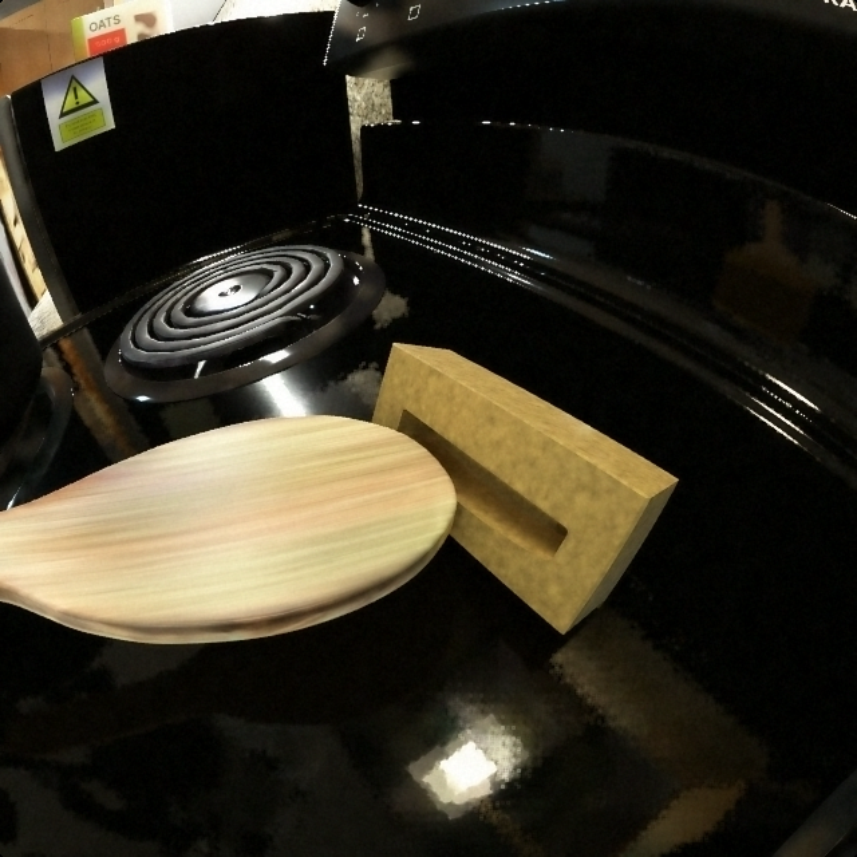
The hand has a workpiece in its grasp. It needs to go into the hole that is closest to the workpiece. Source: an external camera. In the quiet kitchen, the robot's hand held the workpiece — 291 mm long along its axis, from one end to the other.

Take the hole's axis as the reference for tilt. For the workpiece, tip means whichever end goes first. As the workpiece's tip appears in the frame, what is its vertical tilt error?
Tip tilted up

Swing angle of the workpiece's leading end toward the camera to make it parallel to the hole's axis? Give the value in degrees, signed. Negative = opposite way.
-19

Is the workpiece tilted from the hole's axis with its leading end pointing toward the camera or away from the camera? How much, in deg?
19° toward

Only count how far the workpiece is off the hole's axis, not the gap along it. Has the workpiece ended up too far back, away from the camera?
Yes

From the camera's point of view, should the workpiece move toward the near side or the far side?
Toward the near side.

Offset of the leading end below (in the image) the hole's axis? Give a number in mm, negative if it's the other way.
-3

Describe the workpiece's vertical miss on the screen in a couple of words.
Too far up

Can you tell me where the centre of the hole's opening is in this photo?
(465, 481)

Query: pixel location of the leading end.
(439, 469)

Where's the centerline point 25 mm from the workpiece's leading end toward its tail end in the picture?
(327, 492)

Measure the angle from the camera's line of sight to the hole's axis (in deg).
43

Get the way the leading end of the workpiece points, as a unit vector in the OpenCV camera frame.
[0.90, -0.15, 0.41]

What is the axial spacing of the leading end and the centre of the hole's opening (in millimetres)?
3

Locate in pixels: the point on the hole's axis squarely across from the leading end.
(455, 483)

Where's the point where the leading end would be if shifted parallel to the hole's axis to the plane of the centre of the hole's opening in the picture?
(449, 468)

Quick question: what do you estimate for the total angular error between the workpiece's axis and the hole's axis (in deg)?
20
